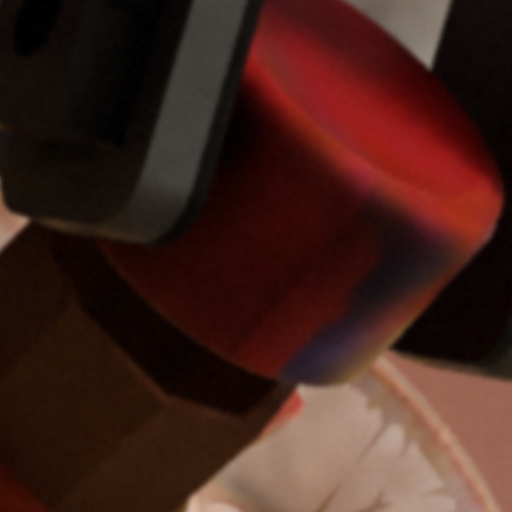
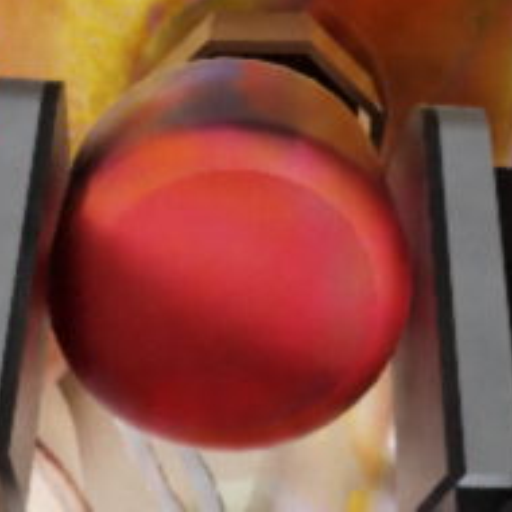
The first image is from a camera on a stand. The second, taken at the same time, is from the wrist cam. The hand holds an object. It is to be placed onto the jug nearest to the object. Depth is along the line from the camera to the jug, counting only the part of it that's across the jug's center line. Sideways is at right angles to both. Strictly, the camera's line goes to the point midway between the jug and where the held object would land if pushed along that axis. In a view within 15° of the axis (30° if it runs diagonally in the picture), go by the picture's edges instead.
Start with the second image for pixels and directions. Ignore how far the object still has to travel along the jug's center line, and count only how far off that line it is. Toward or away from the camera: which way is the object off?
Away from the camera
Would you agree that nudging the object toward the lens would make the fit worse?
No
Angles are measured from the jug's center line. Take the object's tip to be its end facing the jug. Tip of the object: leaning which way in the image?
Left
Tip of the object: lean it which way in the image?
Right
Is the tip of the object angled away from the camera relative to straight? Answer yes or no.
no
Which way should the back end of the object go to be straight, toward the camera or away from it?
Toward the camera, by 4°.
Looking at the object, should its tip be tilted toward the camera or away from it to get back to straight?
away
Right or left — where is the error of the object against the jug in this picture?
Left
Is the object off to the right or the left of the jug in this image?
The left
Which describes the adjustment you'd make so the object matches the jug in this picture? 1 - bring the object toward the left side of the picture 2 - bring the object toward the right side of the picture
2
